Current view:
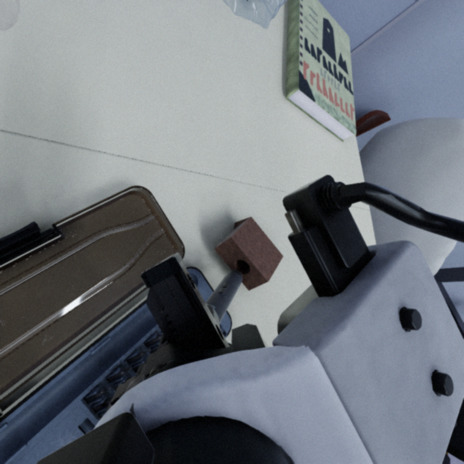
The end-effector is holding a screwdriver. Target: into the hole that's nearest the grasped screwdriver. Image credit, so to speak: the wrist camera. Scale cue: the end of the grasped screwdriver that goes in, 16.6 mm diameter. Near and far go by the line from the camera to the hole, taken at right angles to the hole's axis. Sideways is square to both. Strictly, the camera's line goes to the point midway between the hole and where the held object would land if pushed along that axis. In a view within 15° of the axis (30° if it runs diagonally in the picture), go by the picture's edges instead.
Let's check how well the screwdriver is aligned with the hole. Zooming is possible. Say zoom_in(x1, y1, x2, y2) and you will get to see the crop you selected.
zoom_in(180, 220, 280, 320)
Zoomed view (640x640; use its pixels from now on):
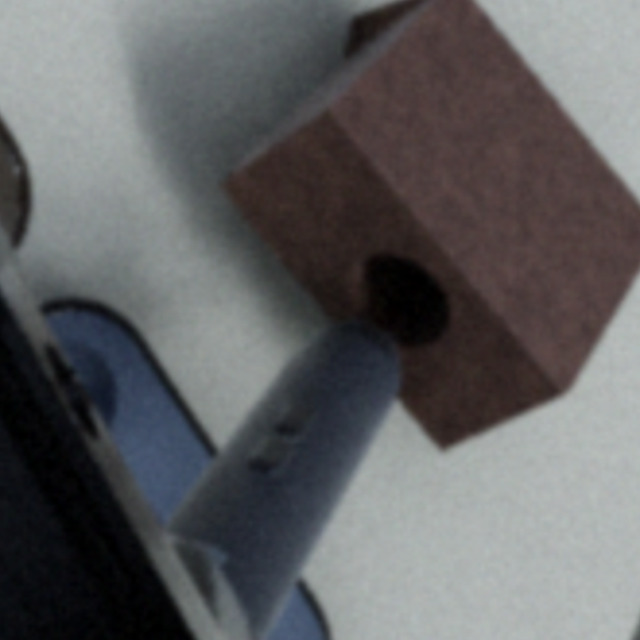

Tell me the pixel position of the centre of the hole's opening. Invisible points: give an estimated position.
(398, 301)

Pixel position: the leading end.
(379, 322)

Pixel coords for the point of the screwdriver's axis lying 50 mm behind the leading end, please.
(294, 454)

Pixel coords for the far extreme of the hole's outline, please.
(374, 332)

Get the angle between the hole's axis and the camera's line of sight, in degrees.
44°

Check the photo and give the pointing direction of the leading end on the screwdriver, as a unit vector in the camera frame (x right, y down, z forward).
[0.25, -0.21, 0.95]

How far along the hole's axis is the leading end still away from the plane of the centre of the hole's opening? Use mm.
1.9 mm

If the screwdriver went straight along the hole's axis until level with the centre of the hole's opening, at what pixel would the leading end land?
(384, 316)

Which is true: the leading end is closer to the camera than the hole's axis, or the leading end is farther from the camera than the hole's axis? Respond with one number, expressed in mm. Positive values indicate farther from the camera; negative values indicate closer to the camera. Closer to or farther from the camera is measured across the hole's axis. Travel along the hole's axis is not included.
+4.5

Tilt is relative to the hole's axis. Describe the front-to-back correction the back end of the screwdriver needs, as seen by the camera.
Leaning away from the camera

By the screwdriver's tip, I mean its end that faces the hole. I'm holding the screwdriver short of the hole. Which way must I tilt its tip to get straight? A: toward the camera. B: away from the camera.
A

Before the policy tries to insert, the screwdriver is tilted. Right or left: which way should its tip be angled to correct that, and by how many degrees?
Right, 2 degrees
